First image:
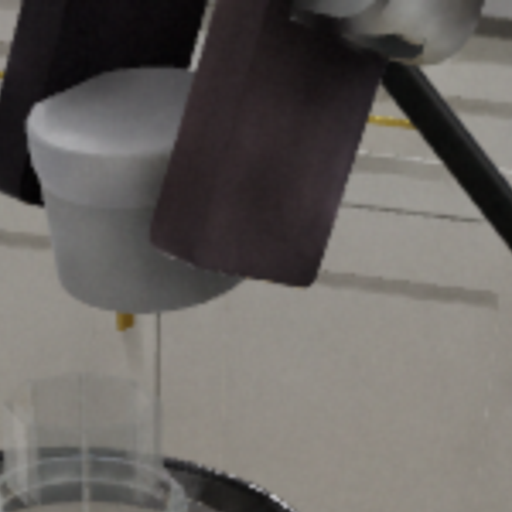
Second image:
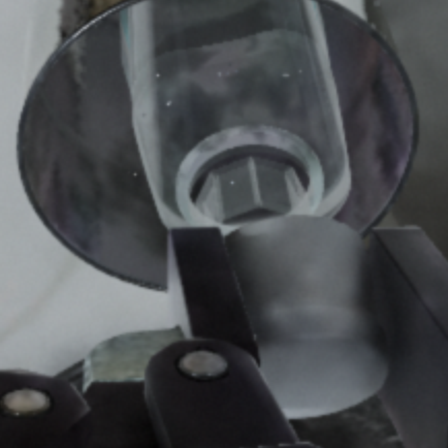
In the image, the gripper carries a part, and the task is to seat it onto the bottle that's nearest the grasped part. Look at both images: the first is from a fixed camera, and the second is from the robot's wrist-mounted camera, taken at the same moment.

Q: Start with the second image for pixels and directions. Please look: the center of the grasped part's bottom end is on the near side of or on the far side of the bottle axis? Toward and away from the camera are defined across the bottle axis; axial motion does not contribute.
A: Near side
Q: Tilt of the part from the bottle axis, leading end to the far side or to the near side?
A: Near side
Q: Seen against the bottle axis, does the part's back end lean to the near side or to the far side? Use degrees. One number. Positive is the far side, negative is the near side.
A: +14
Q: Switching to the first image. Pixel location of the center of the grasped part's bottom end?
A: (158, 263)
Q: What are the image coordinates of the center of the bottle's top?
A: (83, 401)
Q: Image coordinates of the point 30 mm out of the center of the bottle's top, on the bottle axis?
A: (79, 141)
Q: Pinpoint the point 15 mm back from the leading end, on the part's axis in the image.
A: (138, 142)
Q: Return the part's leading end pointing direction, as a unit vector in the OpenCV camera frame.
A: [0.02, 0.76, 0.65]
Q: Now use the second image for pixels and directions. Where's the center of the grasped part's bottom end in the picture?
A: (284, 260)
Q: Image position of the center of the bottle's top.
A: (258, 244)
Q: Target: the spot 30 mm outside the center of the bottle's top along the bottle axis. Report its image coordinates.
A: (282, 394)
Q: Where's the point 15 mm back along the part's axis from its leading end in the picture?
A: (299, 355)
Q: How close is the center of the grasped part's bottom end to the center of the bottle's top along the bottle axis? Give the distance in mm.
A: 15 mm
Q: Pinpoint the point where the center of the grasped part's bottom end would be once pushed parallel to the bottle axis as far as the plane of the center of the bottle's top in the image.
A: (271, 192)
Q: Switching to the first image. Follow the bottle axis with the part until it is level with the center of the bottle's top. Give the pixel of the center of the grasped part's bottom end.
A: (157, 381)
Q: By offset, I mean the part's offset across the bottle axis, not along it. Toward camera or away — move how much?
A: 6 mm toward the camera.
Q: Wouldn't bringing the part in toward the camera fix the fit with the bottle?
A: Yes
